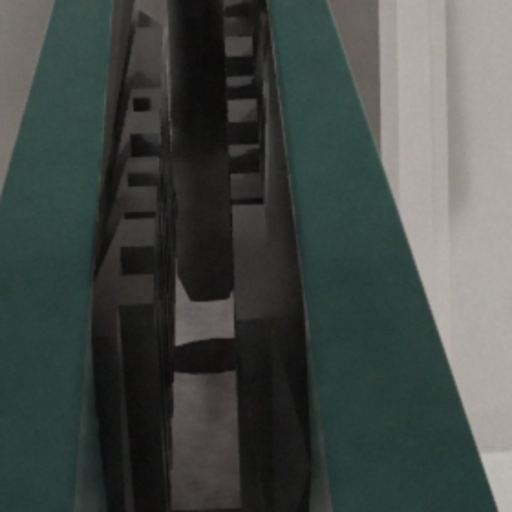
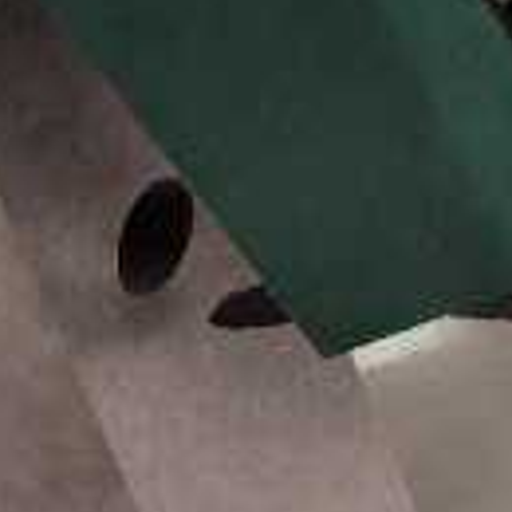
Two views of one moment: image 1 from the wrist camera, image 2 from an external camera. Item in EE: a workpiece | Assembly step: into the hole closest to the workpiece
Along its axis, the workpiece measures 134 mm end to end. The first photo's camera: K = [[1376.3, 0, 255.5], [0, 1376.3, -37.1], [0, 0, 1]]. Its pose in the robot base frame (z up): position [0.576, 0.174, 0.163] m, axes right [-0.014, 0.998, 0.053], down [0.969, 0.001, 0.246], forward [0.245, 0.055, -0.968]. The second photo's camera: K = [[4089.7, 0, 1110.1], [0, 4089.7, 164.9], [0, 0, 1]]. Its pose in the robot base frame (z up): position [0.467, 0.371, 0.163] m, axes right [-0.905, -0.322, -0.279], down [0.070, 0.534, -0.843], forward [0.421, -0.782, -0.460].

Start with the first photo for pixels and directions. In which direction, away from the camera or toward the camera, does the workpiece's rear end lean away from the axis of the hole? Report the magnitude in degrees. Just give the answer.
Toward, 1°

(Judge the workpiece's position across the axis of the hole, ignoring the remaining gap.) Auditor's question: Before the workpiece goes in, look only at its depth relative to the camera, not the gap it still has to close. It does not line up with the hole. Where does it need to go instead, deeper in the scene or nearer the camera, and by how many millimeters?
Nearer the camera, 6.3 mm

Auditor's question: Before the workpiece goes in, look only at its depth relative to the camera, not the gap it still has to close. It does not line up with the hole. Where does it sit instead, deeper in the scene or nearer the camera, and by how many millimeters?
Deeper in the scene, 6.3 mm
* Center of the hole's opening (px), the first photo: (214, 355)
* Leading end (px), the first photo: (209, 299)
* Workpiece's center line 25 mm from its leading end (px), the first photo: (198, 53)
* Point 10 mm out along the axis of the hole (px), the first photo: (209, 256)
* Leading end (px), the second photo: (221, 308)
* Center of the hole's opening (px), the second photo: (155, 236)
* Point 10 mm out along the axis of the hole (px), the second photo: (279, 222)
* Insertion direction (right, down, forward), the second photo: [-0.92, 0.10, 0.38]
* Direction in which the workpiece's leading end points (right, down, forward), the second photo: [-0.91, 0.11, 0.39]
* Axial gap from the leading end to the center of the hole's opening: 2.4 mm
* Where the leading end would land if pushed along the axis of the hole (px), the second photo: (192, 311)
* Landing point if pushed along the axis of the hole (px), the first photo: (210, 321)
